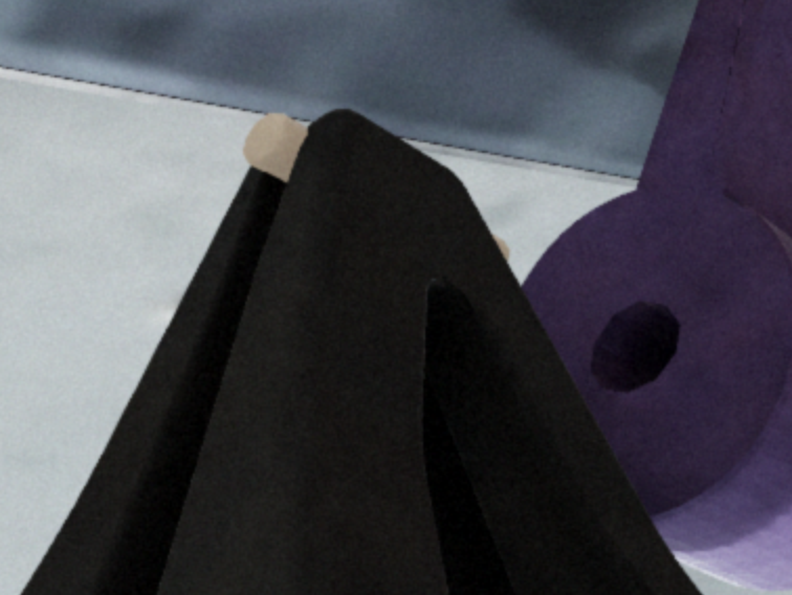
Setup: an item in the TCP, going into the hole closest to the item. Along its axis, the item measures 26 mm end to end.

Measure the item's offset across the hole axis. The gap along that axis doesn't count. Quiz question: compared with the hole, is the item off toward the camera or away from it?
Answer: Away from it
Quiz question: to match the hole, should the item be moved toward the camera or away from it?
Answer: Toward it
